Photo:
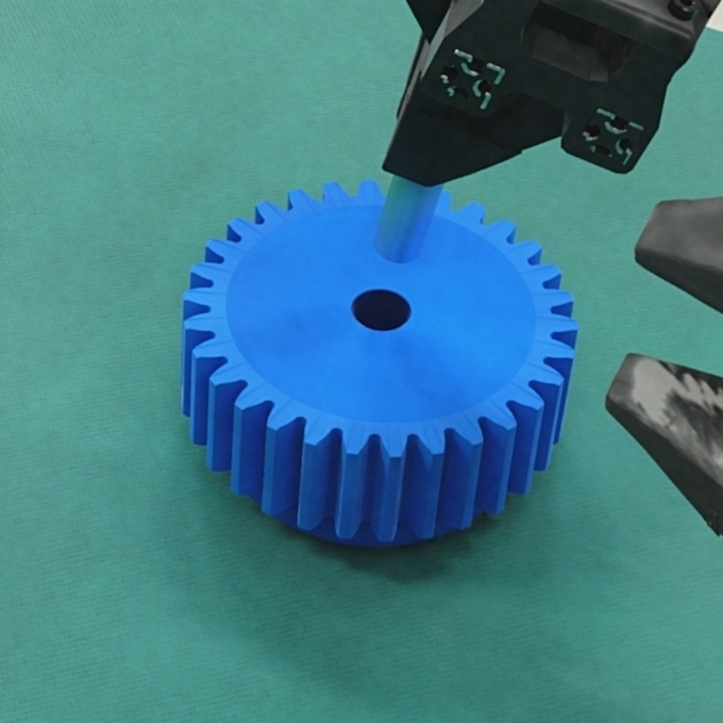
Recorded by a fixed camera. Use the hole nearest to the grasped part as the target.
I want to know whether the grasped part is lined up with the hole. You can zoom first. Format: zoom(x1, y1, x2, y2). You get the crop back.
zoom(250, 100, 500, 350)
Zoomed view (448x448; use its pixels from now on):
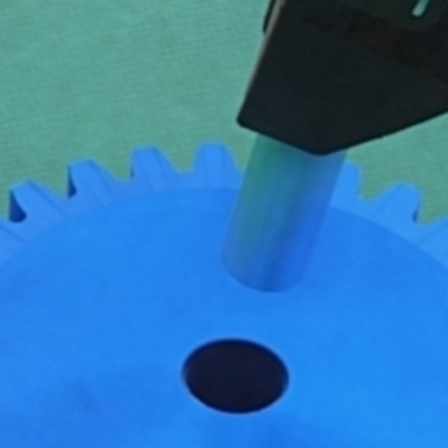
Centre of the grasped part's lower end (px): (262, 261)
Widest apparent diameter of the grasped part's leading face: 89 px
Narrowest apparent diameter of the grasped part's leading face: 60 px
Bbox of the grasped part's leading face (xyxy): [219, 229, 306, 294]
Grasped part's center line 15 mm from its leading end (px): (288, 183)
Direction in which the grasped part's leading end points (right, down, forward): [-0.22, 0.67, 0.71]
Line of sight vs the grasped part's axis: 47°
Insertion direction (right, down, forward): [-0.07, 0.70, 0.71]
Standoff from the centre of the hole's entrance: 19 mm
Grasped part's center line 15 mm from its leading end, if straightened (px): (271, 179)
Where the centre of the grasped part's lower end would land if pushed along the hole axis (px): (252, 360)

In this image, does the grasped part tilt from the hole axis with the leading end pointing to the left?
Yes

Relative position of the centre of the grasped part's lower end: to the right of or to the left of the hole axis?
Right

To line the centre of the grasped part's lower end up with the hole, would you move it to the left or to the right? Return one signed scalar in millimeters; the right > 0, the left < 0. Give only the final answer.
-2

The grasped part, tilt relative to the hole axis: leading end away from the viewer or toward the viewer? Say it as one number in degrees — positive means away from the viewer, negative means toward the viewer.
+1

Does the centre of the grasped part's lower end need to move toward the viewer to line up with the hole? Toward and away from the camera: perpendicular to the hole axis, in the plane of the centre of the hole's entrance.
Yes
